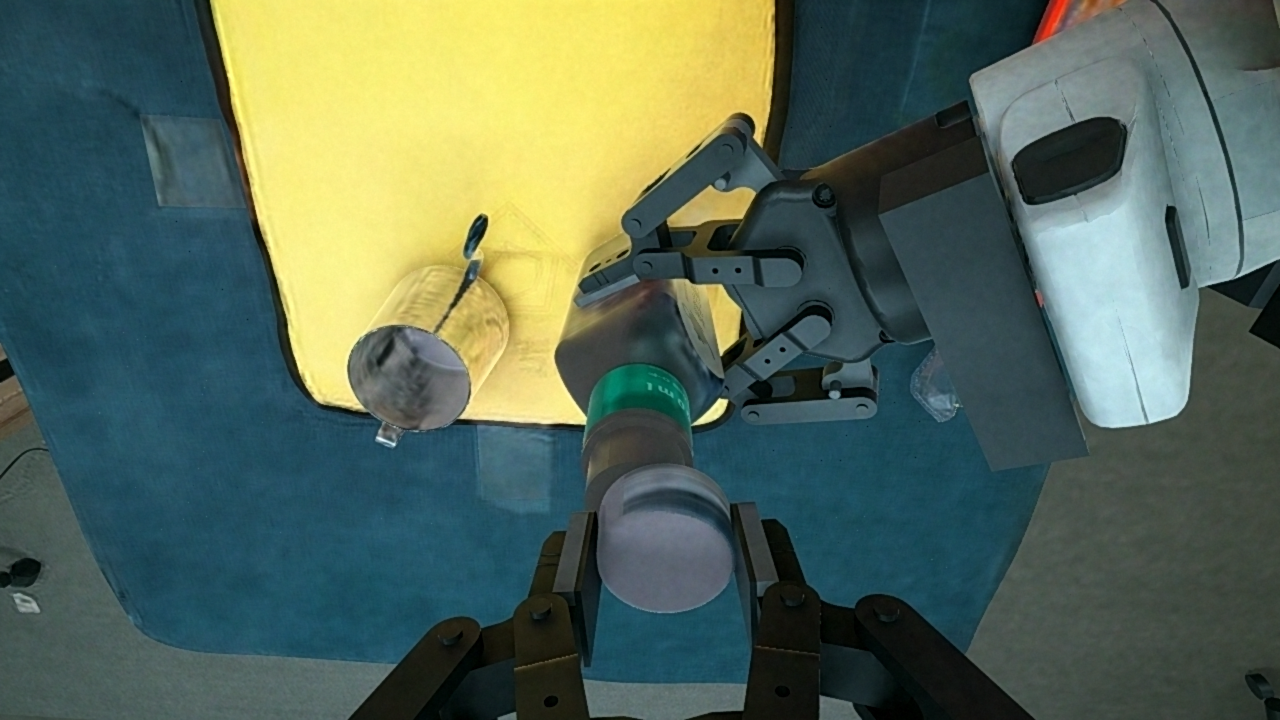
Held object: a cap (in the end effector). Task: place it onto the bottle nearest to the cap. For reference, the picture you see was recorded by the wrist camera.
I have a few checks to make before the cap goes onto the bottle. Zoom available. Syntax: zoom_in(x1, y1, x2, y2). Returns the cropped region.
zoom_in(460, 370, 780, 690)
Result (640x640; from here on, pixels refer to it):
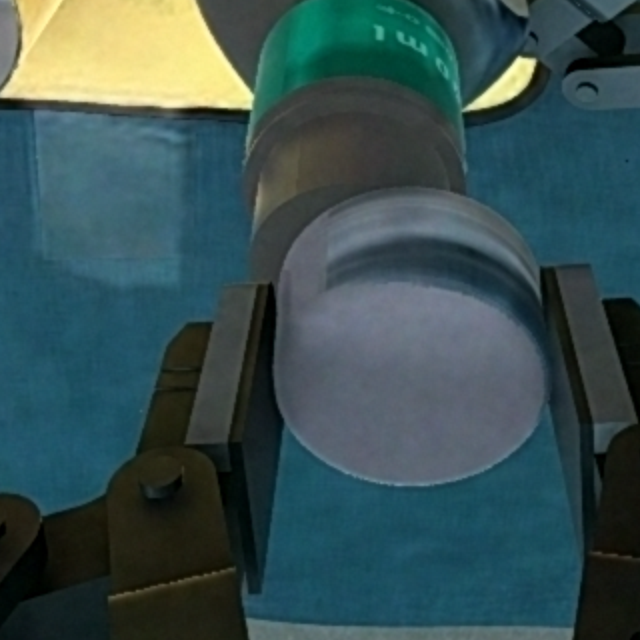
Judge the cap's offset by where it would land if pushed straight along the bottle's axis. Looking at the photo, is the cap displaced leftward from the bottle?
No
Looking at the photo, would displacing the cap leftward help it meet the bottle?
Yes
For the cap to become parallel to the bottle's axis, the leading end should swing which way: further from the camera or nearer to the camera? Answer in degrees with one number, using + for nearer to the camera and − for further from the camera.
1.4
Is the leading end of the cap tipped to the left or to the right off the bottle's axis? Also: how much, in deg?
0.9° left
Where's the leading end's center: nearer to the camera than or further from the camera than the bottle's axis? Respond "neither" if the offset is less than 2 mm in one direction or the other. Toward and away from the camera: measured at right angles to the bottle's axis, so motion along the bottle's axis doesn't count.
neither
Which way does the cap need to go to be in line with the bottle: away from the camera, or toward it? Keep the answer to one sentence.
It needs to go toward the camera.
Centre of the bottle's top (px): [351, 268]
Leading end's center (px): [409, 292]
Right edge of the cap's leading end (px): [539, 294]
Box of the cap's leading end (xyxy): [279, 185, 539, 390]
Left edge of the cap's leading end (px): [278, 290]
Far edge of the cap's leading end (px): [406, 390]
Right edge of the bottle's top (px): [456, 270]
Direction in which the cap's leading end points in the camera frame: [0.01, -0.45, 0.89]
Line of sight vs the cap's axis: 40.1°
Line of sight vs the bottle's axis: 40.6°
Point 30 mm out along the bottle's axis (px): [344, 419]
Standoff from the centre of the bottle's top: 3.3 mm
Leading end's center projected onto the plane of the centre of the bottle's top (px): [409, 277]
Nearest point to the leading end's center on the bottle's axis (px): [351, 282]
